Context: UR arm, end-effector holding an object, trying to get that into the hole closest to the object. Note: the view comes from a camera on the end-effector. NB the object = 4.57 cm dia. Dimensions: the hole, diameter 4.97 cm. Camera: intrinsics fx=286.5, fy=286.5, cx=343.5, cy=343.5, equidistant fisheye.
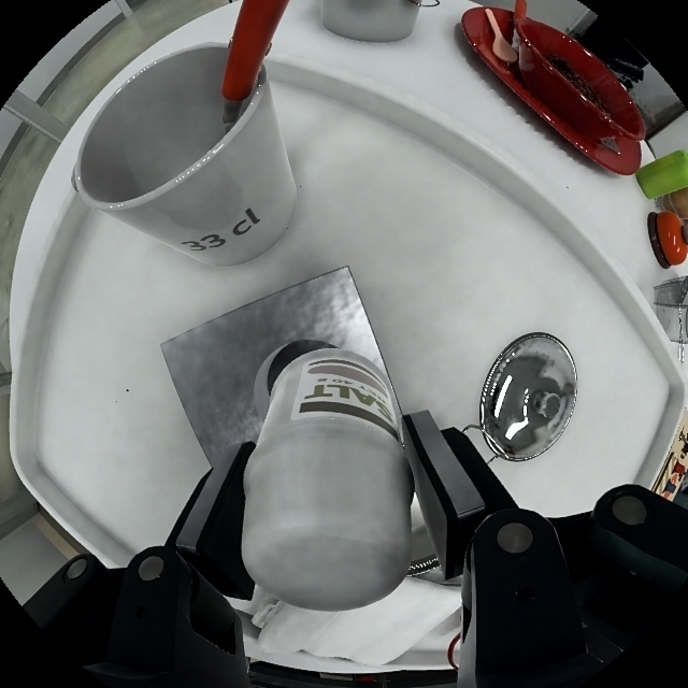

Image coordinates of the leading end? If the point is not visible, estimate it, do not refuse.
[332, 409]

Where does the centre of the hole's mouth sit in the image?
[308, 396]

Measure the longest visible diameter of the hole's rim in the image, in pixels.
112

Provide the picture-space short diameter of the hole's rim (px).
107

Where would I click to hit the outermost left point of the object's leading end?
[271, 407]

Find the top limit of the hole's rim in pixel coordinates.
[308, 339]

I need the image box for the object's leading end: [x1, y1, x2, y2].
[271, 348, 394, 460]

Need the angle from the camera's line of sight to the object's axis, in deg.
24.4

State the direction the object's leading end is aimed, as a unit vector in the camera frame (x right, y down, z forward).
[-0.01, -0.20, 0.98]

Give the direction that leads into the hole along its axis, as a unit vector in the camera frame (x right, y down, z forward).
[-0.04, -0.06, 1.00]

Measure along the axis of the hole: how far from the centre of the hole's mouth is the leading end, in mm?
Can't tell exactly from nearly end-on: probably 17 to 30 mm. A look from the side would settle it.

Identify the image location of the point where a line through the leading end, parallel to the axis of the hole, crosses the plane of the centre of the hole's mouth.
[332, 395]

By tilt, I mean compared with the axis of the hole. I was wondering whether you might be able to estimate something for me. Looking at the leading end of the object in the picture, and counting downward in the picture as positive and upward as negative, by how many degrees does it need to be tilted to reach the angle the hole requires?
+8.0°

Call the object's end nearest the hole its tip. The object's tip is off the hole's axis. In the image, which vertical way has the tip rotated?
Up

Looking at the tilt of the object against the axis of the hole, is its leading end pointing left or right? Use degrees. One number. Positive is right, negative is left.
1.6

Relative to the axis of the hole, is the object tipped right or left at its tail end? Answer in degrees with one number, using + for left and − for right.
1.6

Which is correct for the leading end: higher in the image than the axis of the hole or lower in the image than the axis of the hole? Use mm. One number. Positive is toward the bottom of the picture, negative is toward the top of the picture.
-0.3

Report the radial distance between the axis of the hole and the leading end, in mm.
10.2
